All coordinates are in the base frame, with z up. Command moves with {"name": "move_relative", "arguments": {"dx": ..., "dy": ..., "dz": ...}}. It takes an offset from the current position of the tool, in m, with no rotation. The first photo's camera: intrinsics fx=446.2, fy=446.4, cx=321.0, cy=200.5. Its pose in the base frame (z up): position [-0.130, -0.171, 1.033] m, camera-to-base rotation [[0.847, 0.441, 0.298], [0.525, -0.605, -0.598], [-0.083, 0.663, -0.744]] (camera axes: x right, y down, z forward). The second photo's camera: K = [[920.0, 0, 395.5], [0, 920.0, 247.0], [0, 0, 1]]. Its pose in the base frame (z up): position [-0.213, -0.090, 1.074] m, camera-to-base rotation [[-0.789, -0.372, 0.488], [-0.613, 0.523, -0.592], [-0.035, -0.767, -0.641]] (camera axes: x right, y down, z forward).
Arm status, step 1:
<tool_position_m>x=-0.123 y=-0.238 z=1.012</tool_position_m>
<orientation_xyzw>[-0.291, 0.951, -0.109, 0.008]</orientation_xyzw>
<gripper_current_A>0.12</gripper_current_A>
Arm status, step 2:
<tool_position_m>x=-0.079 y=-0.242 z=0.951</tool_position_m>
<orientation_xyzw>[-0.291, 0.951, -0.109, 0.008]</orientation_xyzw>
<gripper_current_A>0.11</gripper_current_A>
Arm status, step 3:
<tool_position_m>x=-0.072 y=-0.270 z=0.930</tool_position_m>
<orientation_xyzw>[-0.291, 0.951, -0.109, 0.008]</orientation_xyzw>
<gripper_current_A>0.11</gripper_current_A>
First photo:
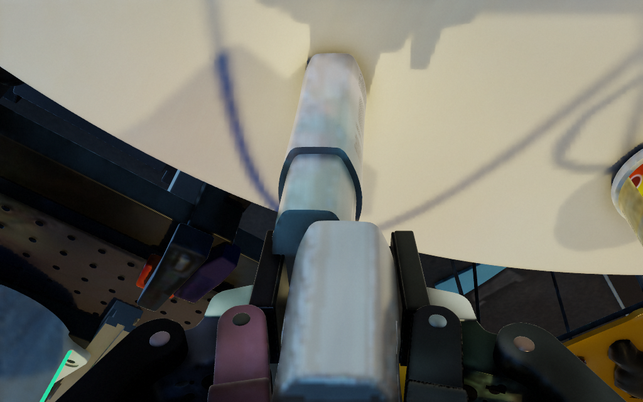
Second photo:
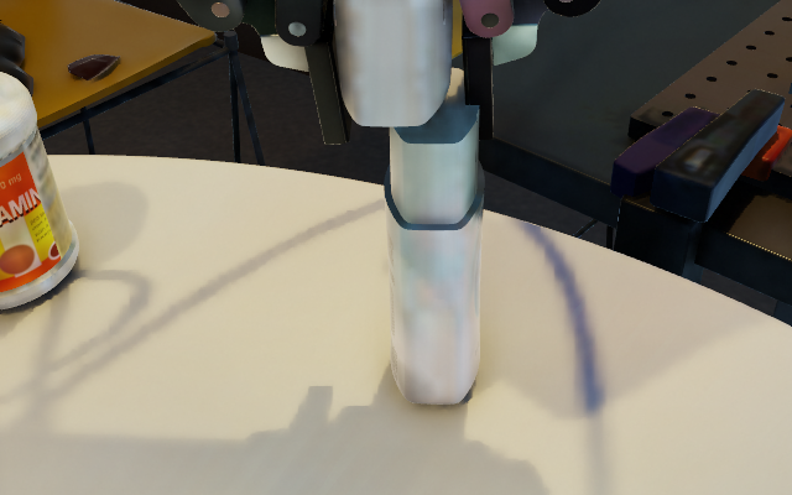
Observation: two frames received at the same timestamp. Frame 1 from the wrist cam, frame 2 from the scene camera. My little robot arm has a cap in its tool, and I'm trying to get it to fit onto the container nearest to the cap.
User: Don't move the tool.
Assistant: {"name": "move_relative", "arguments": {"dx": 0.000, "dy": 0.000, "dz": 0.000}}
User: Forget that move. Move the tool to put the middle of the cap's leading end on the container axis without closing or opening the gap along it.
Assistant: {"name": "move_relative", "arguments": {"dx": -0.008, "dy": -0.006, "dz": 0.000}}
